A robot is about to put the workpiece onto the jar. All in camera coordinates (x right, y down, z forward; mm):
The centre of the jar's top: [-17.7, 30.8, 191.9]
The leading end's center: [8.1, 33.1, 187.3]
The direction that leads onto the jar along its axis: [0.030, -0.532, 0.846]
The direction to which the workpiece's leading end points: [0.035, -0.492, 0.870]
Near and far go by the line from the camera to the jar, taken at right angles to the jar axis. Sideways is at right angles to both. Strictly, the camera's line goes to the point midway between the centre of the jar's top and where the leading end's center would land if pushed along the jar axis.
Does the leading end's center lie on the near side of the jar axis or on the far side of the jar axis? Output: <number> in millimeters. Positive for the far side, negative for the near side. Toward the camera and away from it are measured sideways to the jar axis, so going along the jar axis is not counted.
-2

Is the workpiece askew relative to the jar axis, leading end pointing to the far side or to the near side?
far side

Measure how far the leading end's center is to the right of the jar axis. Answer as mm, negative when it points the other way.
+26

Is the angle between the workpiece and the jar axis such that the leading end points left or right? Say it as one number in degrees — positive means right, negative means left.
0
